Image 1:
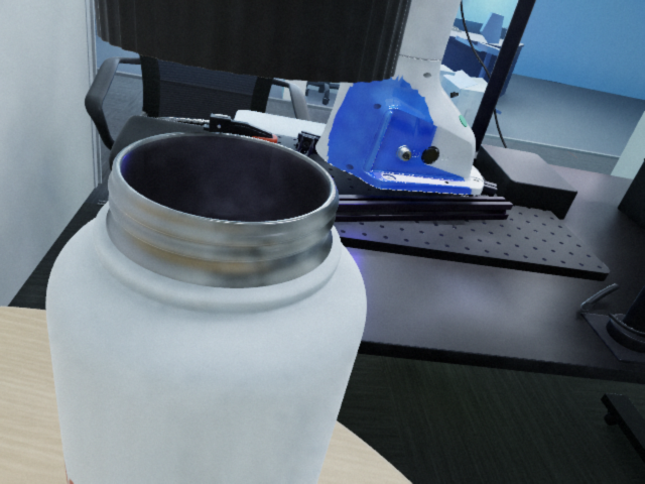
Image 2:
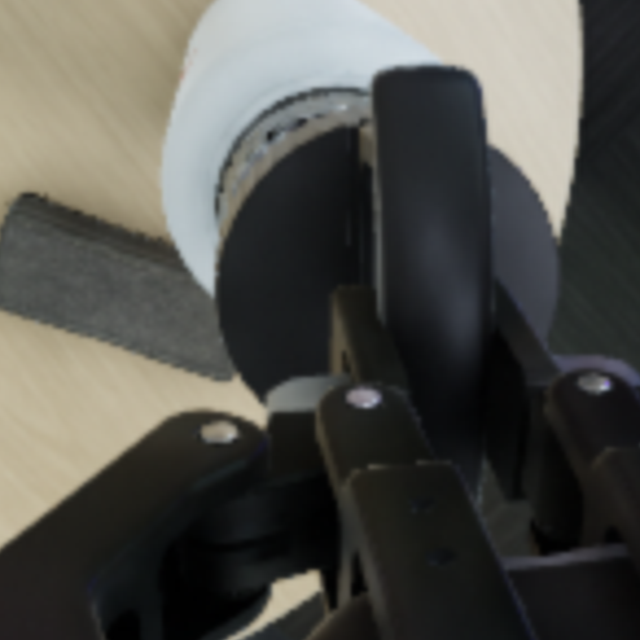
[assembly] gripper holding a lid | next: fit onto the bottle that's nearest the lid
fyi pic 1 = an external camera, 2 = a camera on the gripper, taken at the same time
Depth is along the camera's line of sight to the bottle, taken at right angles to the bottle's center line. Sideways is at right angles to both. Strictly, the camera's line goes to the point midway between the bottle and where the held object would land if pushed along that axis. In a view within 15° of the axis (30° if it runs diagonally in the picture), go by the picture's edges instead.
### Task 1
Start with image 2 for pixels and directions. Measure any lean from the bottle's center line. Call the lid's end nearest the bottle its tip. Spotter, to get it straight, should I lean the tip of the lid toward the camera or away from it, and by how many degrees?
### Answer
Toward the camera, 3°

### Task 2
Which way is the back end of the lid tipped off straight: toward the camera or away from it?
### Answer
The back end is tipped toward the camera.

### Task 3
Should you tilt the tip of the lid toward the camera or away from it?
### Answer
toward

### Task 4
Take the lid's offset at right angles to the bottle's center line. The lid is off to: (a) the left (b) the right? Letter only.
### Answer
b

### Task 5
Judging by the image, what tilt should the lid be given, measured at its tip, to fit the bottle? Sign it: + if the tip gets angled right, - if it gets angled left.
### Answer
2°
